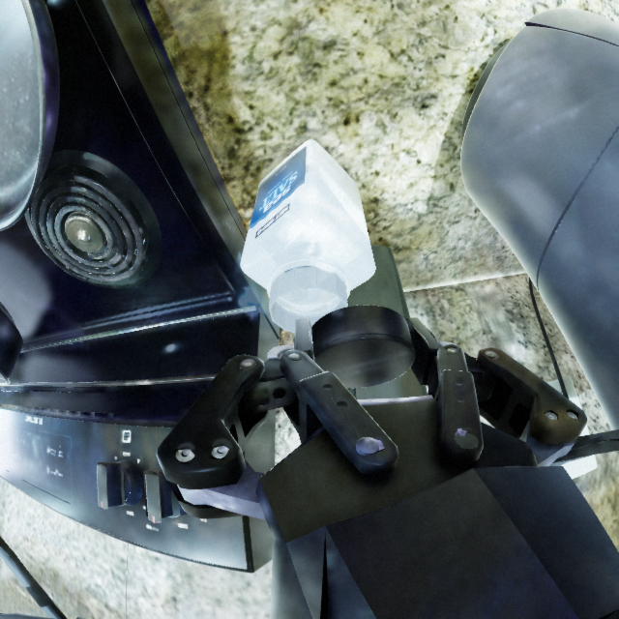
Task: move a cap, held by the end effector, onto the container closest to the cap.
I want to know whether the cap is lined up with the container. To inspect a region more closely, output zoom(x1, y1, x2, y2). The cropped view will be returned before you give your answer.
zoom(150, 140, 470, 460)
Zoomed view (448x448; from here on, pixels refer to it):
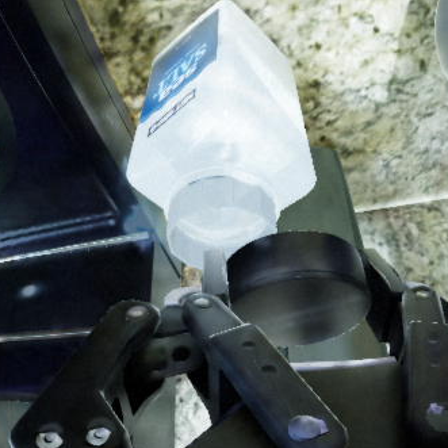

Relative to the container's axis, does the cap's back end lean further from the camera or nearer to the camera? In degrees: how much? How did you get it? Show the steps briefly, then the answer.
If it were straight, the cap would be seen about 57° from end-on
It's seen about 58° from end-on
Its back end leans 58 - 57 = 1° further from the camera, so its leading end points nearer to the camera
=> 1 degree further

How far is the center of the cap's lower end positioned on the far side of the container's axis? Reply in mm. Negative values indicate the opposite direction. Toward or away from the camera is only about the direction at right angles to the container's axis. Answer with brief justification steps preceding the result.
Leading end at x=292, y=274, container at x=222, y=242
Gap along the axis ≈ 25.5 mm
Pushed straight on, it lands at x=286, y=223
Its miss has a component of 14.3 px nearer to the camera
Scale that way ≈ 1.45 px/mm
Offset = 14.3 / 1.45 = 9.9 mm
=> -9.9
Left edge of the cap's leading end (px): x=220, y=279
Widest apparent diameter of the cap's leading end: 141 px
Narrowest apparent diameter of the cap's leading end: 77 px
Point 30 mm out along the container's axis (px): x=222, y=301
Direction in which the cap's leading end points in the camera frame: [-0.01, -0.79, 0.61]
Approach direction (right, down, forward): [-0.01, -0.78, 0.62]
